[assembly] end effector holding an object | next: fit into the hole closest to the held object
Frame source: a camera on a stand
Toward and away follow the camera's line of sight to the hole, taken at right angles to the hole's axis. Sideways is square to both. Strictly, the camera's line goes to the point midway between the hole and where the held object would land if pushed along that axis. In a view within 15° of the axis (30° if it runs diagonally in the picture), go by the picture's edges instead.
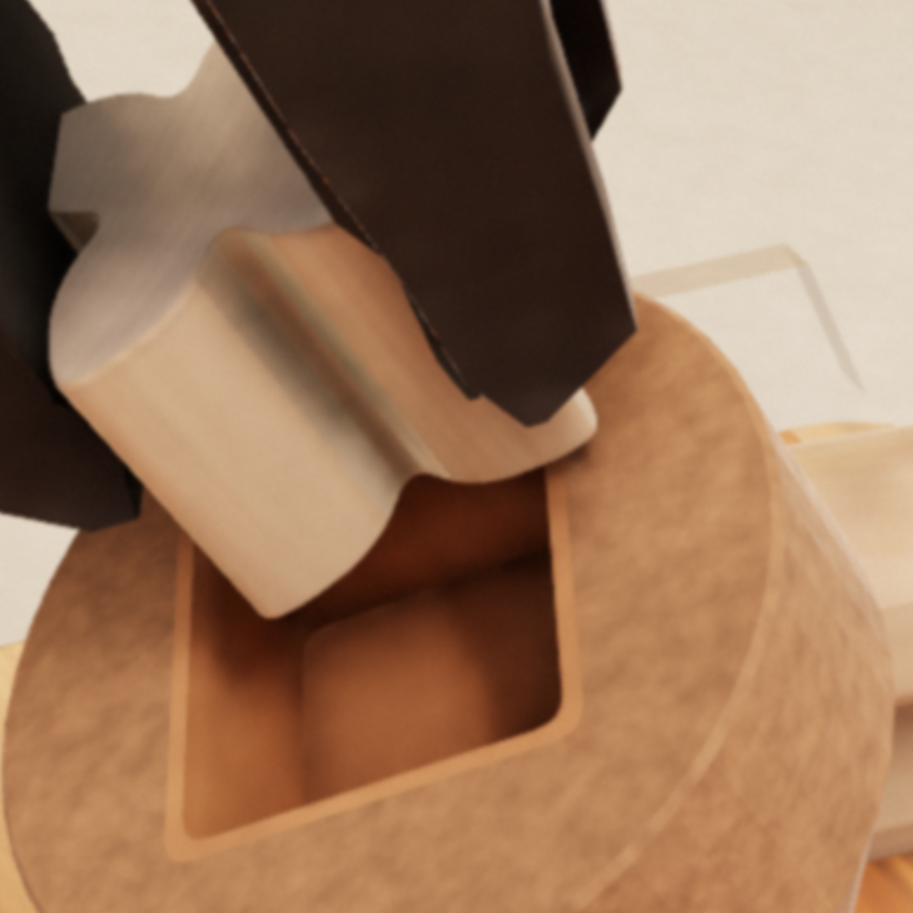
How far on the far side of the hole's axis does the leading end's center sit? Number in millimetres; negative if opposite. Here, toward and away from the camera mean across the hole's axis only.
11.0

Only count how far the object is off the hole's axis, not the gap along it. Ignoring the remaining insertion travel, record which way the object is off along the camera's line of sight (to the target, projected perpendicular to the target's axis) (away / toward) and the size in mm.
Away, 11.0 mm

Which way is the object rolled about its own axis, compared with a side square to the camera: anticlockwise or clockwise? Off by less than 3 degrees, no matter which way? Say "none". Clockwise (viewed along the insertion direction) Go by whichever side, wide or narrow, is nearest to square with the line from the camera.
clockwise

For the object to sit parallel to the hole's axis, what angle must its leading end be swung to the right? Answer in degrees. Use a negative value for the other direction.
1

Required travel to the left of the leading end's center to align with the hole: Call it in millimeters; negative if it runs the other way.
9.4

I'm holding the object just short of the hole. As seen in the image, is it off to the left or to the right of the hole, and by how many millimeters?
To the right, 9.4 mm

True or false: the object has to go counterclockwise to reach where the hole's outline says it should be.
False.

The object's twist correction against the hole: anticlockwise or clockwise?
The twist correction is clockwise.

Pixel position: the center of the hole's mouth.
(365, 609)

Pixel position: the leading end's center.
(388, 404)

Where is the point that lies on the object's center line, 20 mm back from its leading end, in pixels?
(237, 206)

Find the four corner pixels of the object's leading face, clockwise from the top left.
(190, 381), (500, 198), (615, 432), (266, 630)

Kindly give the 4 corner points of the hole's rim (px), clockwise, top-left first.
(189, 518), (537, 387), (573, 717), (182, 846)

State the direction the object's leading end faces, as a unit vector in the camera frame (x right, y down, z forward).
[0.46, 0.62, 0.63]

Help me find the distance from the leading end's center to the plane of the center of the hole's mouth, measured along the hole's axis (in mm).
1.7 mm

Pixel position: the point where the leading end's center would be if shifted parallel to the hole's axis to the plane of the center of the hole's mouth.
(400, 419)

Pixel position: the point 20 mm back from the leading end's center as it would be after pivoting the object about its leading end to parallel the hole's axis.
(231, 208)
